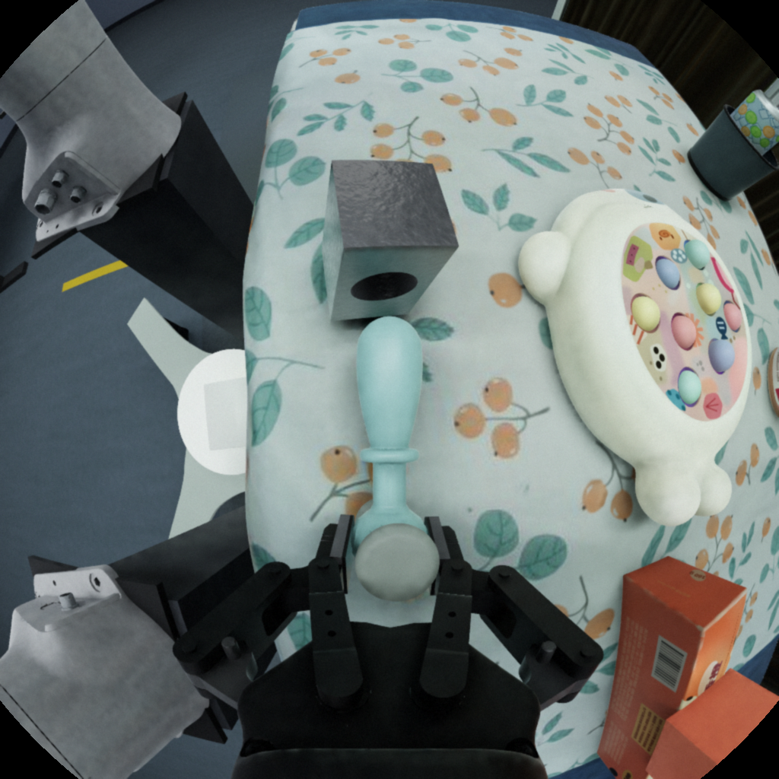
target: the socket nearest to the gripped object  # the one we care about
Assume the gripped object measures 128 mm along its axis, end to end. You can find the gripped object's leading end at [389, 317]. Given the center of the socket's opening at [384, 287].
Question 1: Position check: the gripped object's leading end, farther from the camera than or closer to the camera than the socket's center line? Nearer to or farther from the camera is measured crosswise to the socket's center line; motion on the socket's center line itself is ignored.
farther
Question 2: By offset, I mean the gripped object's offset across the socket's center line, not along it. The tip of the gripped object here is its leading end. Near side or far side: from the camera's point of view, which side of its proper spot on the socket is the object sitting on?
Far side
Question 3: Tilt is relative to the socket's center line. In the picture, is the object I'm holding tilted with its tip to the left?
No
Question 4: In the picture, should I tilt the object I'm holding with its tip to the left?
Yes
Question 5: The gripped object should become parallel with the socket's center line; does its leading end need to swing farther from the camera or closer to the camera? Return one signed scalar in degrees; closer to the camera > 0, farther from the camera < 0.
1
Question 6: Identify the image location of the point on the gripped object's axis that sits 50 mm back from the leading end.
[389, 418]
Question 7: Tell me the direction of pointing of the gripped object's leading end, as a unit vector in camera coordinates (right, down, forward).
[0.01, -0.99, 0.13]
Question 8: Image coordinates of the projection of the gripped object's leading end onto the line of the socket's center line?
[388, 311]
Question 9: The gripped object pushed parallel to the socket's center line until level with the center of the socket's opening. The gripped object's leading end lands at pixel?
[385, 294]
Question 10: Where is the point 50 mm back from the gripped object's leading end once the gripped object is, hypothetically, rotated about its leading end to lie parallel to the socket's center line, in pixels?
[407, 417]
